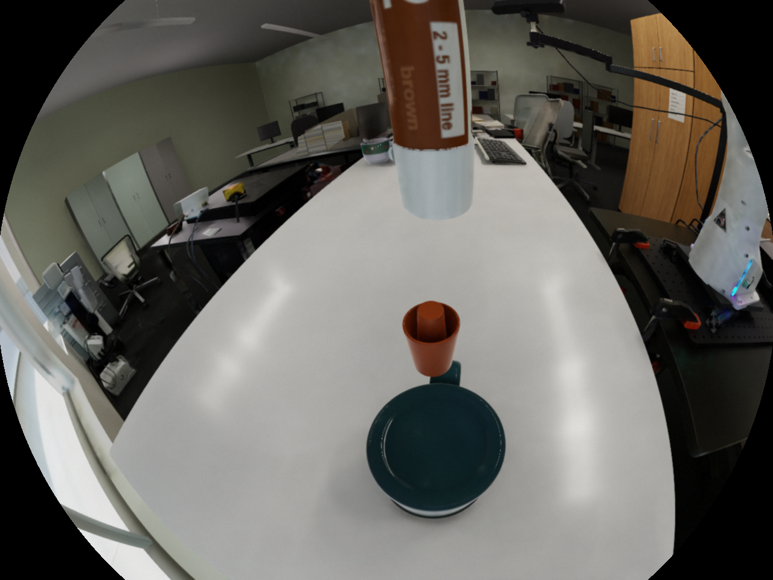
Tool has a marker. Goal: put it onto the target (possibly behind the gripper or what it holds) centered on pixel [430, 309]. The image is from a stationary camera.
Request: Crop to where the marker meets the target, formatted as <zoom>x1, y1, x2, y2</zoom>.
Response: <zoom>260, 80, 610, 430</zoom>
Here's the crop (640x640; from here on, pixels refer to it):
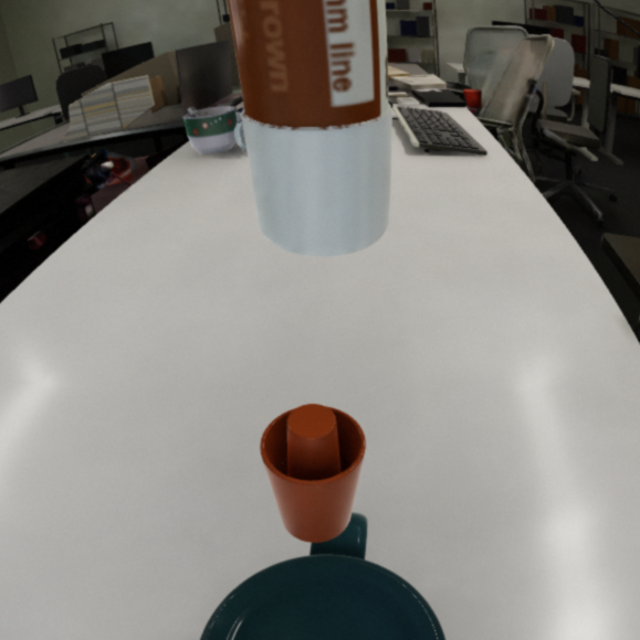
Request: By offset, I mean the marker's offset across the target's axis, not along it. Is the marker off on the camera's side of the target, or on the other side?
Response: the other side
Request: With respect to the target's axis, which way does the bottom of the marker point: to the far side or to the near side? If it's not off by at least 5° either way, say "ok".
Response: far side
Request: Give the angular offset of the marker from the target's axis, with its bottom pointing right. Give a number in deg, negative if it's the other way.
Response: -1.2
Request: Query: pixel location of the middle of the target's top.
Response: [311, 419]
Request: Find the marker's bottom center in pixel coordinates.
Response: [323, 223]
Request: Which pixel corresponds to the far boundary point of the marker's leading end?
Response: [319, 193]
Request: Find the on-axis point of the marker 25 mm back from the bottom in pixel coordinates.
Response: [311, 39]
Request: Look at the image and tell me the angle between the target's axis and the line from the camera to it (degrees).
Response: 44.7°
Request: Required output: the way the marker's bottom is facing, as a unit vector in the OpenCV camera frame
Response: [0.14, 0.66, 0.74]
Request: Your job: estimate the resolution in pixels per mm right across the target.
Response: 5.9
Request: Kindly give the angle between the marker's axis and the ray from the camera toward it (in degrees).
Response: 59.7°
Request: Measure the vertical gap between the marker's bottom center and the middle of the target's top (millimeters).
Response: 33.3 mm
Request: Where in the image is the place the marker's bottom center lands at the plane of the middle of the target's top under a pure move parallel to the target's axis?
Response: [331, 403]
